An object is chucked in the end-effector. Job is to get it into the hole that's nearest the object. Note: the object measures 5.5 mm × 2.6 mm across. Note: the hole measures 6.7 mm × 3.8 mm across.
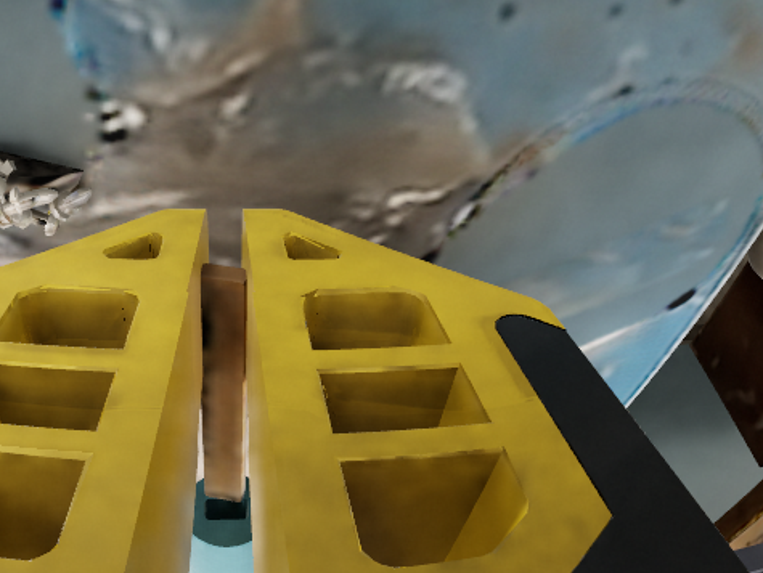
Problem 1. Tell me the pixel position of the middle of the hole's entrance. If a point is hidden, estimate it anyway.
[226, 509]
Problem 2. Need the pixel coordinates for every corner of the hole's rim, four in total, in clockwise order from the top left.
[204, 498], [248, 498], [249, 519], [204, 520]
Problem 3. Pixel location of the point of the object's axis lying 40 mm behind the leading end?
[223, 306]
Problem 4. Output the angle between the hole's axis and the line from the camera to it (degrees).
26°
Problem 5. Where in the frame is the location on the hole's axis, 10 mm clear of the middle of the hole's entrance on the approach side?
[226, 480]
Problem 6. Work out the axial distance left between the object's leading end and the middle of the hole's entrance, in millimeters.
9.6 mm
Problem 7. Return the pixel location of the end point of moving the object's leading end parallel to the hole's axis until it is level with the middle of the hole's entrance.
[225, 520]
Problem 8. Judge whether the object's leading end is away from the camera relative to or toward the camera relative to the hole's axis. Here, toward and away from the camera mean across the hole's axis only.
Toward
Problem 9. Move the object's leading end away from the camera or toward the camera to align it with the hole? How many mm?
Away, 2.1 mm
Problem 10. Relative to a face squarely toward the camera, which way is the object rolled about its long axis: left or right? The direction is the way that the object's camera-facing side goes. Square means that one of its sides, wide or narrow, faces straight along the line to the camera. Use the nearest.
Left
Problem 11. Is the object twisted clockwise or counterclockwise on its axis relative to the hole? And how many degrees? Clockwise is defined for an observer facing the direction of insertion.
Clockwise, 13°
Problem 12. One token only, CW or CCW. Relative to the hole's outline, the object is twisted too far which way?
CW
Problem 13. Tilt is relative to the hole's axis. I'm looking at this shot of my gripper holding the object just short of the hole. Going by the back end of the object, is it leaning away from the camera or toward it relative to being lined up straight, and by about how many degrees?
Away from the camera, 5°
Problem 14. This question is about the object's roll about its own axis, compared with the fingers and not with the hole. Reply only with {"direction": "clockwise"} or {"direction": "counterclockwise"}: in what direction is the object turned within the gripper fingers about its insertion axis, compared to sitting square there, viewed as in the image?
{"direction": "clockwise"}
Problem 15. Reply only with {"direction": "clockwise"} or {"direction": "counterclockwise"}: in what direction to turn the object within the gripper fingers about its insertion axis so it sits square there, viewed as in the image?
{"direction": "counterclockwise"}
